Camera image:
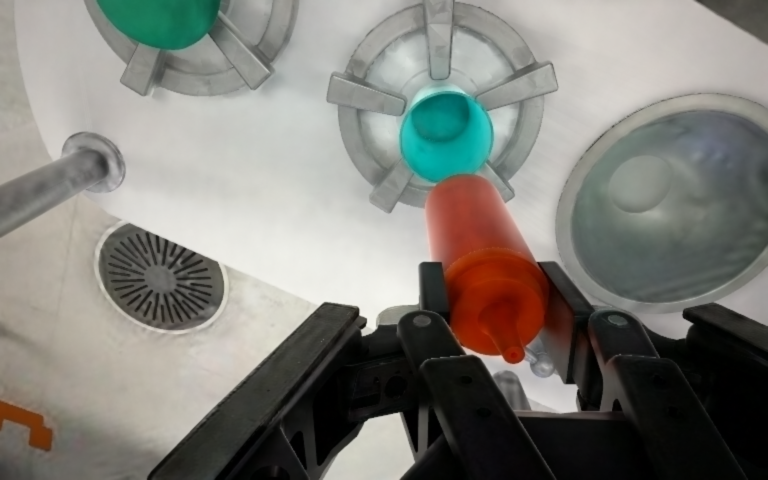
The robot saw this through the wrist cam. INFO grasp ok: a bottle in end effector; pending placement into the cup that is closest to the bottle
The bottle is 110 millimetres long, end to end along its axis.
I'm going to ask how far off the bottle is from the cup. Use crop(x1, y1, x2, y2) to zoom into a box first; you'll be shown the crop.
crop(230, 0, 630, 400)
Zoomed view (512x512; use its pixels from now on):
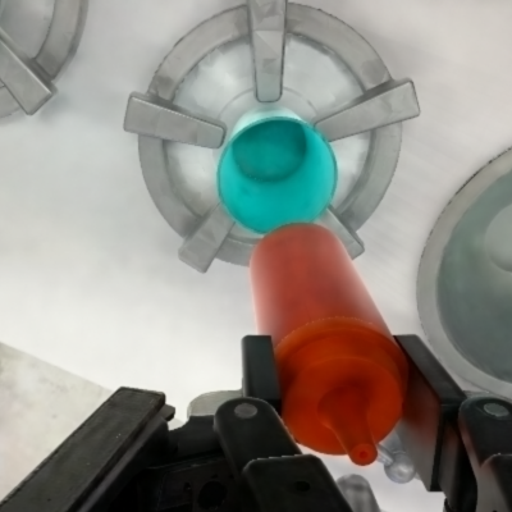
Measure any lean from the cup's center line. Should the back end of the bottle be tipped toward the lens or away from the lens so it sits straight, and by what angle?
Toward the lens, 2°
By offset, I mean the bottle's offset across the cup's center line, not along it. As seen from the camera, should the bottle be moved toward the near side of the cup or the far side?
near
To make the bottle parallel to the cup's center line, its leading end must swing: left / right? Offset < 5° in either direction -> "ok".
ok
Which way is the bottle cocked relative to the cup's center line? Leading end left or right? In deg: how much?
1° right
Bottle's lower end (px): (298, 266)
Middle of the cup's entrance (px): (276, 178)
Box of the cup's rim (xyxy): [220, 120, 334, 232]
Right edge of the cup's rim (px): (333, 163)
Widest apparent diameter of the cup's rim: 117 px
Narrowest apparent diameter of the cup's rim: 111 px
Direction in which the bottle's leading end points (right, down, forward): [0.06, -0.45, 0.89]
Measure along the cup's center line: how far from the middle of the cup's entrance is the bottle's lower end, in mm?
Can't tell exactly when looking along the axis: about 23 to 51 mm. A side view would help.
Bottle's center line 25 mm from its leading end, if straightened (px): (305, 295)
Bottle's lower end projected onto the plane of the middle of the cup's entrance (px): (289, 229)
